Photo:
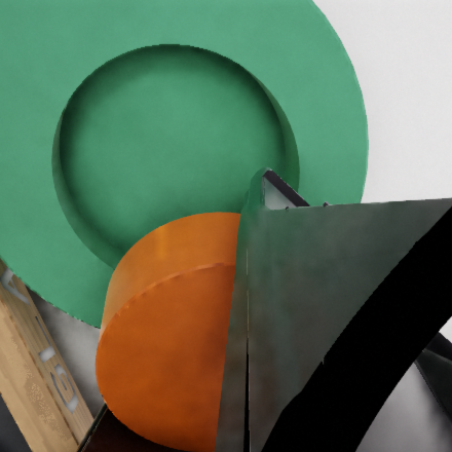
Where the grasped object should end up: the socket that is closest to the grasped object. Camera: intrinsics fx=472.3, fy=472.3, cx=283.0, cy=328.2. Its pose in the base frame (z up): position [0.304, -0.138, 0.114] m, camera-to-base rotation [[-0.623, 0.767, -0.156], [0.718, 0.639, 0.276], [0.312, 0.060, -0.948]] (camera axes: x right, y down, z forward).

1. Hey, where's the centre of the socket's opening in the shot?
(184, 183)
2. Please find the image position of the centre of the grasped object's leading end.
(219, 312)
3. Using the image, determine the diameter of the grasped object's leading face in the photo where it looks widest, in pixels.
218 px
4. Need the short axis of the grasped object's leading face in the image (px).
176 px
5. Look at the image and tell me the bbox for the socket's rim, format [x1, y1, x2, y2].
[52, 45, 299, 288]
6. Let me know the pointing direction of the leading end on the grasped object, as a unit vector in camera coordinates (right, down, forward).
[-0.19, -0.61, 0.77]
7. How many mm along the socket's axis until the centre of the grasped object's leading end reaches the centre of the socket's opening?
9 mm
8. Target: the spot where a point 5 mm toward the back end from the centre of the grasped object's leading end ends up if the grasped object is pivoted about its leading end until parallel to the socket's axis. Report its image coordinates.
(224, 329)
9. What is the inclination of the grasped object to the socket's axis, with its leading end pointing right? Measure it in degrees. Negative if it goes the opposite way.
4
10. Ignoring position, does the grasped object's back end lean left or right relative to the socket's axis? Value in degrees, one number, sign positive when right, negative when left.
-4
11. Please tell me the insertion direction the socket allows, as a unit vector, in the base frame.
[-0.40, -0.33, -0.85]
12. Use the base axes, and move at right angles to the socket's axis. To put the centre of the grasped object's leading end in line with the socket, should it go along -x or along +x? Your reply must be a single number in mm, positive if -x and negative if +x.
8
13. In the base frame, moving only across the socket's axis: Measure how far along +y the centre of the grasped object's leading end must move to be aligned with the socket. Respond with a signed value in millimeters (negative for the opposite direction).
-15
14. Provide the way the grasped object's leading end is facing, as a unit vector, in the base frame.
[-0.47, -0.31, -0.83]
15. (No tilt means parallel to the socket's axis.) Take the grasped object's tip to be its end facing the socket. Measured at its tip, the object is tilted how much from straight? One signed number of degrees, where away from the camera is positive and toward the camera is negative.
-2°
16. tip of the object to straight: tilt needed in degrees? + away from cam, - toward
+2°
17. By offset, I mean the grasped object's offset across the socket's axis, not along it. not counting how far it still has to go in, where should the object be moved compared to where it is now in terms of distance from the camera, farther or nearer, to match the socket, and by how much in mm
nearer, 19 mm
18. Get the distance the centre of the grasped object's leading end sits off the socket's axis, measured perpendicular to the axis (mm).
19 mm
